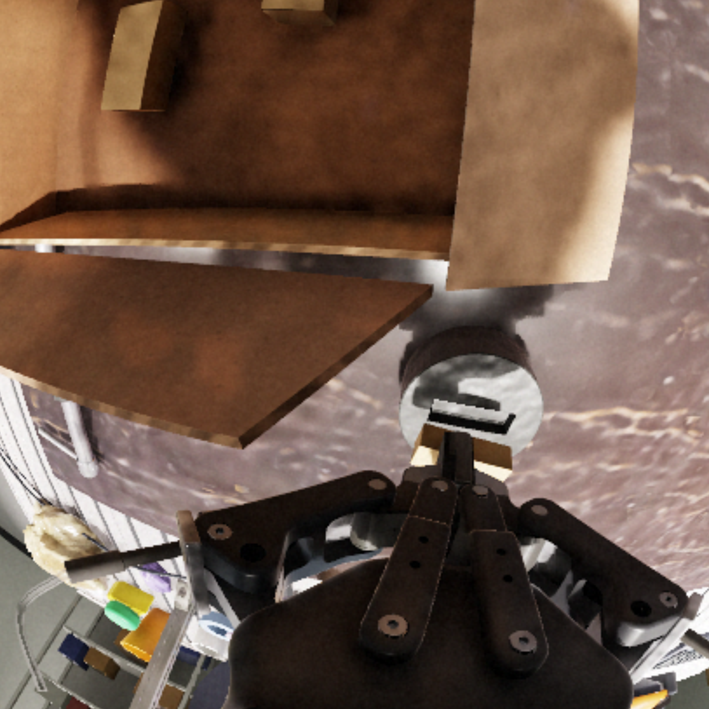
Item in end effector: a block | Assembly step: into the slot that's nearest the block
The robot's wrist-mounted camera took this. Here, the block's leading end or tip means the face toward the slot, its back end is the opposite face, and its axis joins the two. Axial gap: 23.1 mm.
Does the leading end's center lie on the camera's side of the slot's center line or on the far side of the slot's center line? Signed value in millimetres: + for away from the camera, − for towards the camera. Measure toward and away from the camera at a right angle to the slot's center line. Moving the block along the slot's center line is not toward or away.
-3.0
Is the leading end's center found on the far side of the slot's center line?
No
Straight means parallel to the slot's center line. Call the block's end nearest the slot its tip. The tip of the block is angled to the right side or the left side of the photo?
It is angled to the right side.
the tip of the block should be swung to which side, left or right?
left
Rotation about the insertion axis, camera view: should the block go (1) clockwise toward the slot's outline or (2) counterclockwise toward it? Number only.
2
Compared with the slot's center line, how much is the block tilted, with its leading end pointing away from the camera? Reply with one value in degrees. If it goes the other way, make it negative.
-3.4
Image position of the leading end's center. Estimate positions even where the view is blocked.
(463, 444)
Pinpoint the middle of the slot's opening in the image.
(472, 417)
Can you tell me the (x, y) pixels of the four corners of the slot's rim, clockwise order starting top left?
(433, 398), (517, 414), (507, 435), (426, 420)
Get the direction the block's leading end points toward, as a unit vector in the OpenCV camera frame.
[0.21, -0.41, 0.89]
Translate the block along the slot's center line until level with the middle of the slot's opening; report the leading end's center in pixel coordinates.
(461, 414)
